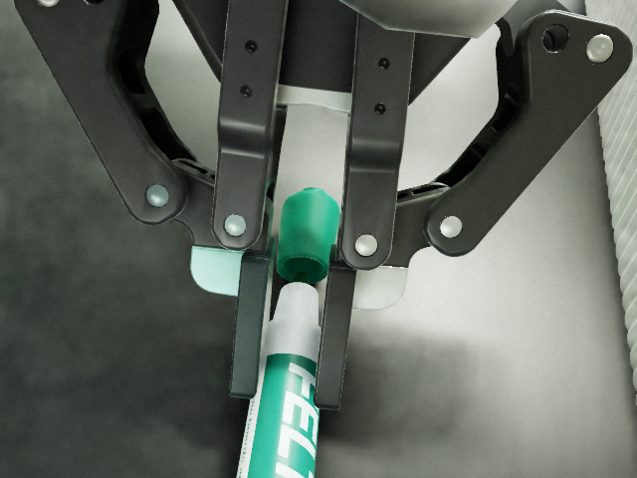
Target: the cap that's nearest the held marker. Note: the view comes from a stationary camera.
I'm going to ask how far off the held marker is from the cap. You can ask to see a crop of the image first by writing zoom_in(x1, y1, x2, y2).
zoom_in(180, 240, 390, 450)
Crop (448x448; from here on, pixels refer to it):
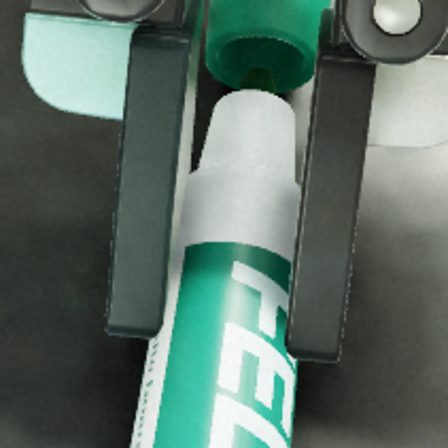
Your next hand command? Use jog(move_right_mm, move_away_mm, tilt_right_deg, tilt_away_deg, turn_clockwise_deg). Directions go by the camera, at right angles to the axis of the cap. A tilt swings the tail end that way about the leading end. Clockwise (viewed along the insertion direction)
jog(-0.1, -1.5, 0, 5, 0)
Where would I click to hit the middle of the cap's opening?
(260, 63)
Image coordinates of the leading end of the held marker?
(259, 72)
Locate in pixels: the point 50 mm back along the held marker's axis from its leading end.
(215, 413)
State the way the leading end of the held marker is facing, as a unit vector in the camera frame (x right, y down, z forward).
[0.08, -0.75, 0.66]
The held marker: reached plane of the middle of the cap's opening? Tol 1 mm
yes
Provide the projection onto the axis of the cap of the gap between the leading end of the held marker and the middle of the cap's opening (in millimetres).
0.5 mm
